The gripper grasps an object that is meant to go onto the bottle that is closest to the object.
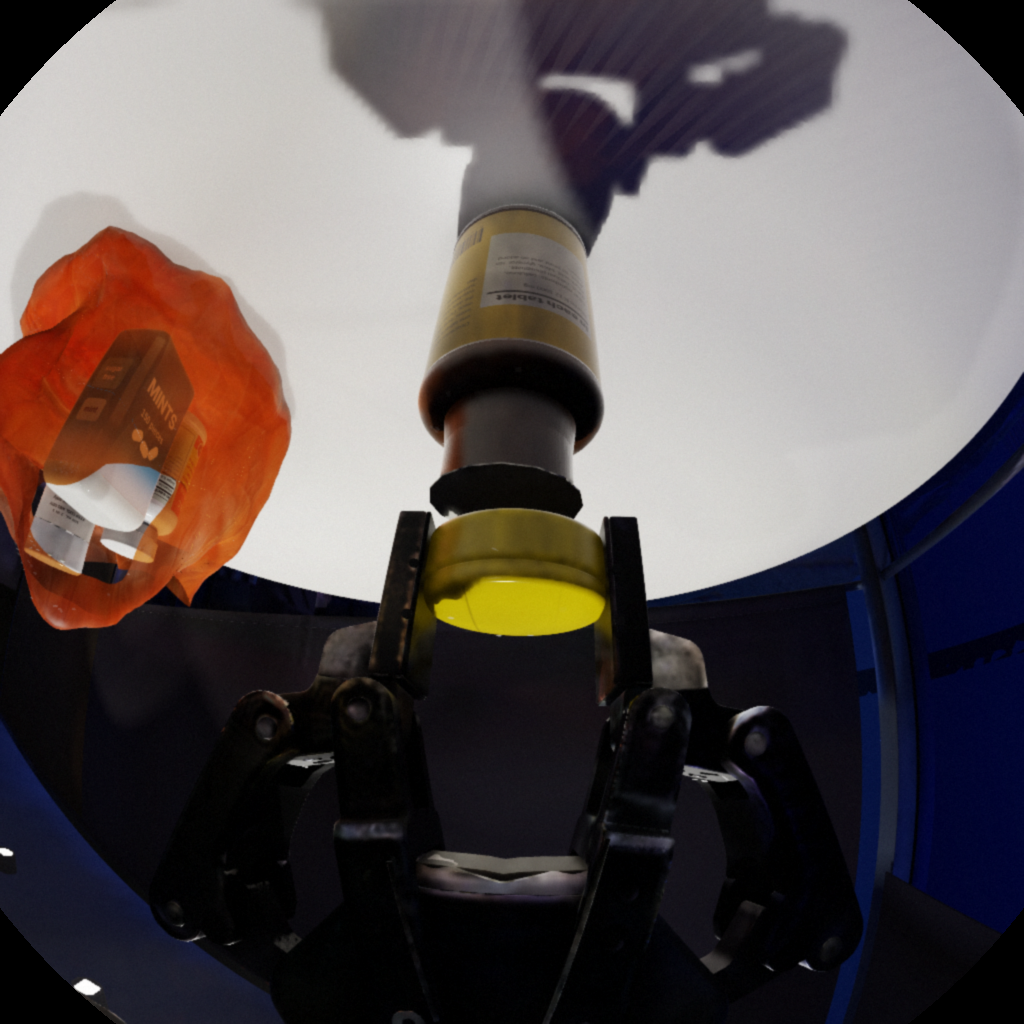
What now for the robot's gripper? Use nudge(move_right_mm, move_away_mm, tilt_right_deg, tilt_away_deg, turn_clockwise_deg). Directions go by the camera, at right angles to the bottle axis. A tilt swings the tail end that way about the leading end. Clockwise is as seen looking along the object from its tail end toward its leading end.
nudge(-3.0, -0.3, 0, 5, 0)
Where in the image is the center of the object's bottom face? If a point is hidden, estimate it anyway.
[516, 553]
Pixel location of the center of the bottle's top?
[505, 504]
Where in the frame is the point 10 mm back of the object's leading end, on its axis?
[514, 594]
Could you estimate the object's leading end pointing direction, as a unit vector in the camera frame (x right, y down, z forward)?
[0.04, -0.86, 0.51]
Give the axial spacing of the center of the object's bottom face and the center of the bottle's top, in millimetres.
12.0
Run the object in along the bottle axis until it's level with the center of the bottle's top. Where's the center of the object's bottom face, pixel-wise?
[518, 505]
